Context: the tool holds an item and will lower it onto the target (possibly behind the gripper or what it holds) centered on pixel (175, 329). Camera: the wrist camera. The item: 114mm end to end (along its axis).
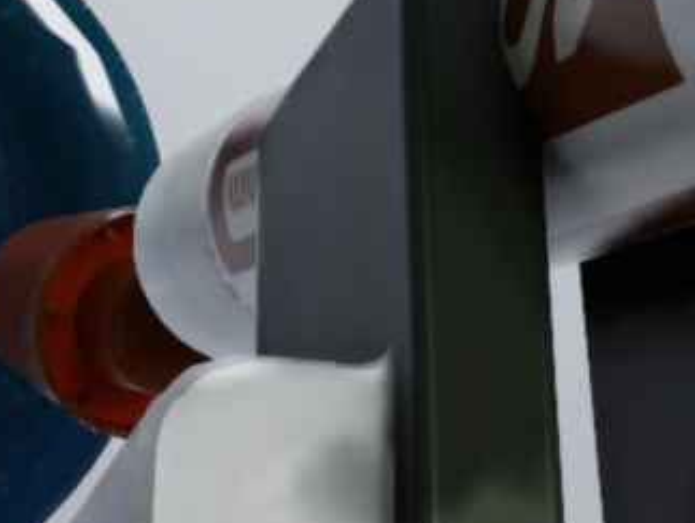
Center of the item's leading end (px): (248, 245)
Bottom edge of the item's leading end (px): (230, 364)
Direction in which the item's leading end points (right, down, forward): [-0.45, 0.20, 0.87]
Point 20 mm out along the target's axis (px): (278, 355)
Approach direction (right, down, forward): [-0.51, -0.02, 0.86]
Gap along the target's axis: 10.8 mm
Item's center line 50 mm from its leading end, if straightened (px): (590, 300)

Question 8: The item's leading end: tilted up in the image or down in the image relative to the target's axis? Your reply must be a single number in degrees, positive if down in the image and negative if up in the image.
11.1

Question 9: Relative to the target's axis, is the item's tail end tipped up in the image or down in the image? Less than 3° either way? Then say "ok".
Up

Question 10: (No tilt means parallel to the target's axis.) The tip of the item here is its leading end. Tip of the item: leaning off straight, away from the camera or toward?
Away

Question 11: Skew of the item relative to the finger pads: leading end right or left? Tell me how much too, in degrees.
Right, 0.3°
